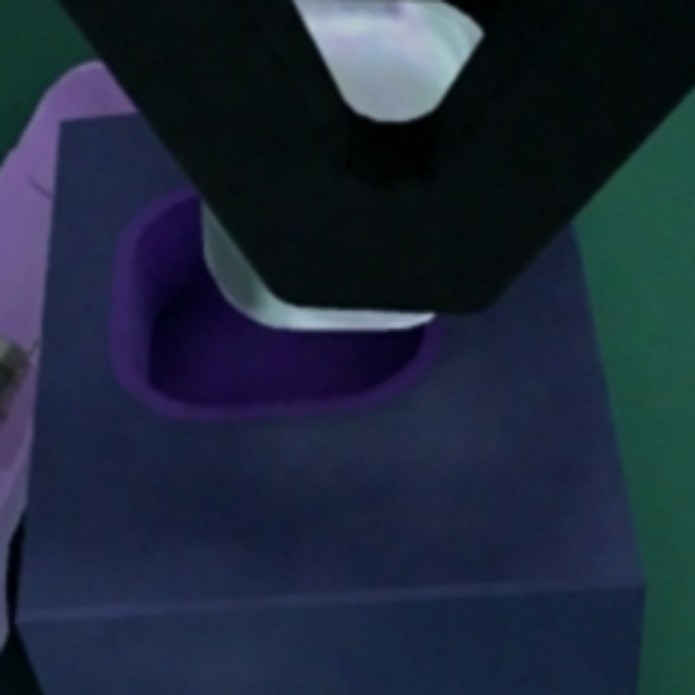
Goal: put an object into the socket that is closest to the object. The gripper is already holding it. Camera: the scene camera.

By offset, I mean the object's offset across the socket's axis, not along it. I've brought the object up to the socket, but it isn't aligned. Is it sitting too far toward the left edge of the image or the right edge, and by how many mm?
The right edge, 5.0 mm
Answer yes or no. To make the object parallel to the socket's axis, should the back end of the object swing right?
no
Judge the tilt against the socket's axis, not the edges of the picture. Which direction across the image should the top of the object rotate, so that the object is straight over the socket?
Left
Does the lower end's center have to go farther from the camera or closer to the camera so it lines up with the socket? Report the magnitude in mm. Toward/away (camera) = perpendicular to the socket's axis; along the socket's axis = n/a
farther, 3.7 mm
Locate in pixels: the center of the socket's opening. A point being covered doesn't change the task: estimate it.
(273, 287)
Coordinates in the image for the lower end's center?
(335, 253)
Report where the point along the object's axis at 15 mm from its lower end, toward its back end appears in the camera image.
(344, 100)
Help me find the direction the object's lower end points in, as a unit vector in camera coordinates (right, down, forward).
[0.06, 0.68, 0.73]
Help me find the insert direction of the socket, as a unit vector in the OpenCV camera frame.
[0.18, 0.67, 0.72]
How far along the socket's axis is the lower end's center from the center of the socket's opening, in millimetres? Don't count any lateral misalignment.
6.8 mm
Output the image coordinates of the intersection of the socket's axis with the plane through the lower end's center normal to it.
(263, 228)
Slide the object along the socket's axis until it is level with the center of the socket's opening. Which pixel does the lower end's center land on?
(342, 313)
